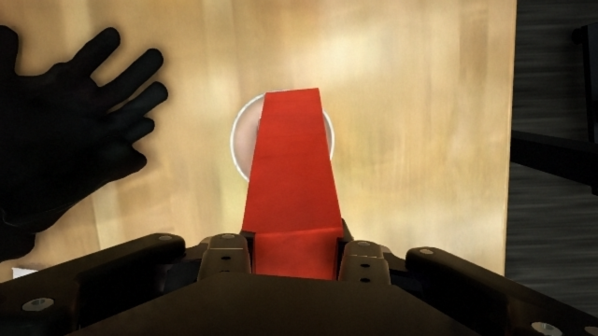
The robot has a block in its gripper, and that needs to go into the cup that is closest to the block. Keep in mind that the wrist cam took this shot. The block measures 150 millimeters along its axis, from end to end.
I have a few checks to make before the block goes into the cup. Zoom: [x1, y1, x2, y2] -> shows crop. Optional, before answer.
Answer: [210, 0, 470, 260]
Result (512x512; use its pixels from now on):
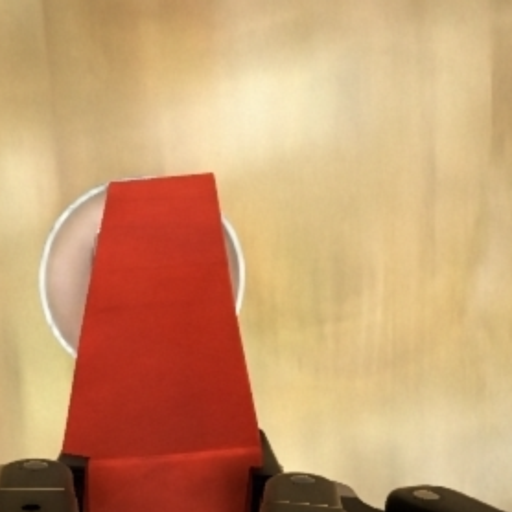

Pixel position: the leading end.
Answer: [166, 223]

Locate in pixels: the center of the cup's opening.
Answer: [142, 282]

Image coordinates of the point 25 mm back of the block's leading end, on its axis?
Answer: [166, 252]

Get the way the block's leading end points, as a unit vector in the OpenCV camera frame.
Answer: [-0.02, -0.51, 0.86]

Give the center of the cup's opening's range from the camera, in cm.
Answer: 28.7 cm

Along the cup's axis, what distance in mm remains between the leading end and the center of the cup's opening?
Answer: Can't tell exactly when looking along the axis: roughly 0 to 28 mm. A look from the side would settle it.

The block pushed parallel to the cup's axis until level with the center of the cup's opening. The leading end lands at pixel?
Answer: [166, 222]

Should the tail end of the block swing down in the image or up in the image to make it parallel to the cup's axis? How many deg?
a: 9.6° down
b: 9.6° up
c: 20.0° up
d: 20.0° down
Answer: c

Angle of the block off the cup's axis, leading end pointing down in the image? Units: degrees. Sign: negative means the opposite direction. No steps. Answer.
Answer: -20.0

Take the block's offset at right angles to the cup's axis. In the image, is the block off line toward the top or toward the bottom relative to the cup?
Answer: Toward the top

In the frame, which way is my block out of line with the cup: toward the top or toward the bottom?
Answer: top

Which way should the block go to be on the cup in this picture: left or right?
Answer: left

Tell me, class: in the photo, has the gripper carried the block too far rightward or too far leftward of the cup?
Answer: It has carried it too far rightward.

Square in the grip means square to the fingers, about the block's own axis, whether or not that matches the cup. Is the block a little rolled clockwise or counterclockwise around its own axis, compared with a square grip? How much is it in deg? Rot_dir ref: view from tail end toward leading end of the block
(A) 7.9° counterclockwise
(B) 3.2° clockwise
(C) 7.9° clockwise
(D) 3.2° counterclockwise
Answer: A

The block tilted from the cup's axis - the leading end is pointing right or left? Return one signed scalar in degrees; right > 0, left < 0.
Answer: -0.7
